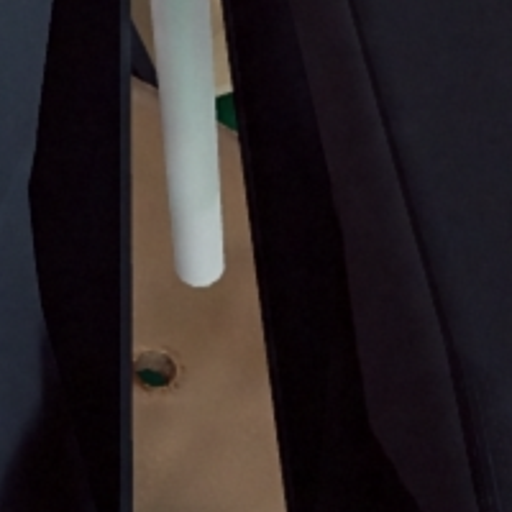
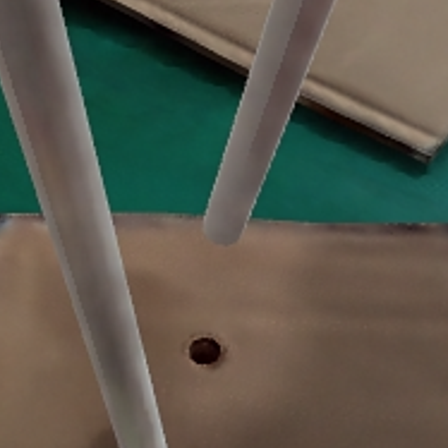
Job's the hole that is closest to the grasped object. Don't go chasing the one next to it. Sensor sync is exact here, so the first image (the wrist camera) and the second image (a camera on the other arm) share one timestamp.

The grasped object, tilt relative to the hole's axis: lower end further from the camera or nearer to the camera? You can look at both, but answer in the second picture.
Further
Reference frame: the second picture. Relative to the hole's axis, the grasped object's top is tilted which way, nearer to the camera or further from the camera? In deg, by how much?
Nearer, 12°
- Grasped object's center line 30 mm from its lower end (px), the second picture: (287, 44)
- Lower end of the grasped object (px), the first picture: (199, 268)
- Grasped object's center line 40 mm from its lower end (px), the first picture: (181, 19)
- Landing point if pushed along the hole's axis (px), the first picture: (152, 388)
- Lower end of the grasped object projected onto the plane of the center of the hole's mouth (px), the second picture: (221, 347)
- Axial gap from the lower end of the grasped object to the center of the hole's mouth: 22.9 mm
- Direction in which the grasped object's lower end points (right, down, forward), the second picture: [-0.16, 0.46, 0.87]
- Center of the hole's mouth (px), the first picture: (155, 368)
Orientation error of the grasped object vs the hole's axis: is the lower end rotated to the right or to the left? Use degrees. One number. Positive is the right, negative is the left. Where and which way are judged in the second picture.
-11
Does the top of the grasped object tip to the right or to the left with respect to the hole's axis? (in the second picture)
Right
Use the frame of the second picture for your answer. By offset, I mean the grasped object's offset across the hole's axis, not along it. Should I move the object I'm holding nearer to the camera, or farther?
I should move it nearer.
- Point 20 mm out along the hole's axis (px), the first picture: (196, 264)
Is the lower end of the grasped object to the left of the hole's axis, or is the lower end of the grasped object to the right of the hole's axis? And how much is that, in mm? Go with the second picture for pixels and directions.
Right, 2.3 mm
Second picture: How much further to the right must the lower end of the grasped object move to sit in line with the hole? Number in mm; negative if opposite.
-2.3
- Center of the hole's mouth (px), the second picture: (204, 351)
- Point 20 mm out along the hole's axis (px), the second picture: (201, 252)
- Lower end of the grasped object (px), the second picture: (221, 231)
